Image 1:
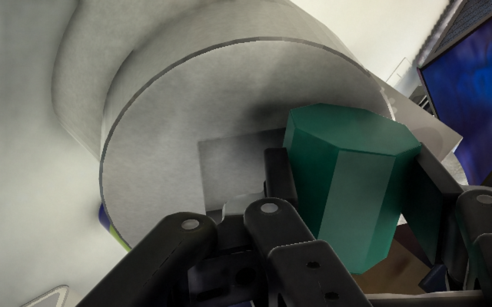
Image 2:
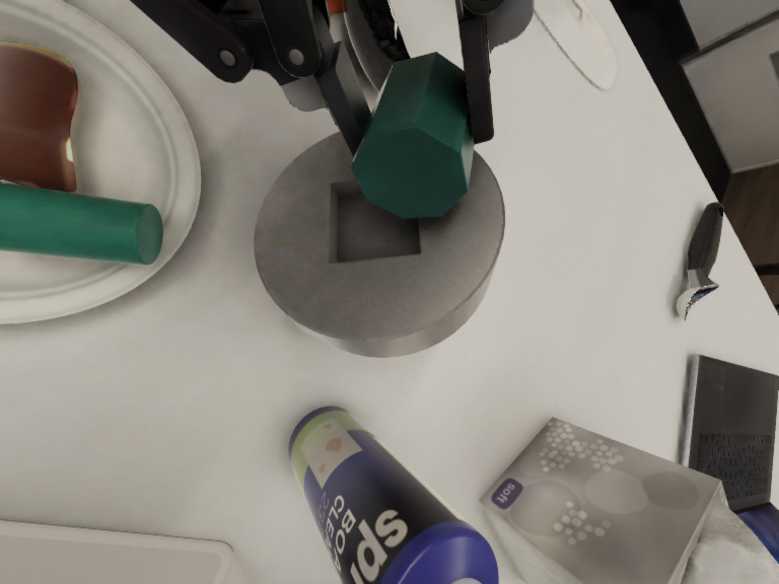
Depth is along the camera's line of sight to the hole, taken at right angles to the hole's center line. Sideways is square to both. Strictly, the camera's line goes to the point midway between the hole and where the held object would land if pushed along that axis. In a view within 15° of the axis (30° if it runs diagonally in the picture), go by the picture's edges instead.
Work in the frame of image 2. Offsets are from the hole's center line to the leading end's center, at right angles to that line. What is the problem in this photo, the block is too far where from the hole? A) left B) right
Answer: B
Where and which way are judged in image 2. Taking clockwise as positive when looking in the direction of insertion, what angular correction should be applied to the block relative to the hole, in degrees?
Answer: -13°
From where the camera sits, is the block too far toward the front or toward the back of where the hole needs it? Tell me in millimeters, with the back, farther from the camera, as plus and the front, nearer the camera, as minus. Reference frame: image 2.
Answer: +6.2 mm
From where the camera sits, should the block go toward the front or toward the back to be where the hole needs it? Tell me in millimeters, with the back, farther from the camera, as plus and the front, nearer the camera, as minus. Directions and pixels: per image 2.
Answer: -6.2 mm
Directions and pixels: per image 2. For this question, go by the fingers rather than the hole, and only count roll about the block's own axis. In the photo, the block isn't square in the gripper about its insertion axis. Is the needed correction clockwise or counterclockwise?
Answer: Counterclockwise
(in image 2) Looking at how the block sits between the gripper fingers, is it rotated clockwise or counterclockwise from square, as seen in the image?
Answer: Clockwise
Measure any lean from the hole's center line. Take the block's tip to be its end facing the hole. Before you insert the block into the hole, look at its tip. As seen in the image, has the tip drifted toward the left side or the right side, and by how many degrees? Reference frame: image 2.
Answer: The right side, 8 degrees
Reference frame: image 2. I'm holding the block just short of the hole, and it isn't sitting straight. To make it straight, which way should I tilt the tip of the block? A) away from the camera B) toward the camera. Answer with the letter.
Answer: A
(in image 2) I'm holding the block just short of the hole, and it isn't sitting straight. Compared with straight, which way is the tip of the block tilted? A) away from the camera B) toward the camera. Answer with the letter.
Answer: B
